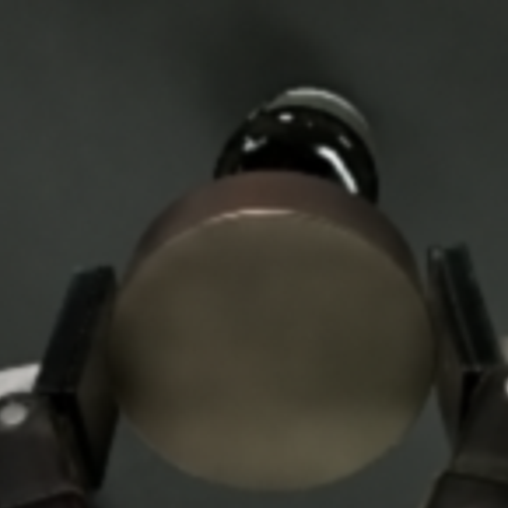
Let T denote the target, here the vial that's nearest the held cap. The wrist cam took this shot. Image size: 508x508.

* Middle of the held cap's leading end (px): (272, 311)
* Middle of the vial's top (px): (289, 204)
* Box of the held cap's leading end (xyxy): [122, 170, 423, 432]
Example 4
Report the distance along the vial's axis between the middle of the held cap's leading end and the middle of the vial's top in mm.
Can't tell exactly from nearly end-on: about 143 to 177 mm. A side view would settle it.
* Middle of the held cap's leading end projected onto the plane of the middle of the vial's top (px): (316, 165)
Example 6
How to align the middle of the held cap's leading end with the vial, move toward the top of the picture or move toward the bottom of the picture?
Down
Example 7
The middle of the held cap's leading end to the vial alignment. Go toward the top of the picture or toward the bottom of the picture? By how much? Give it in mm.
Down, 13.9 mm
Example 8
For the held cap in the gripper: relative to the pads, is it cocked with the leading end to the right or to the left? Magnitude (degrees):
0°
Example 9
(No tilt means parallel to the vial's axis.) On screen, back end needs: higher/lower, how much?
Higher, 11°
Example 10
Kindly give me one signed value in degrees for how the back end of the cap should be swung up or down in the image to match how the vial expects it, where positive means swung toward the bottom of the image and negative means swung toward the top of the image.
-11°
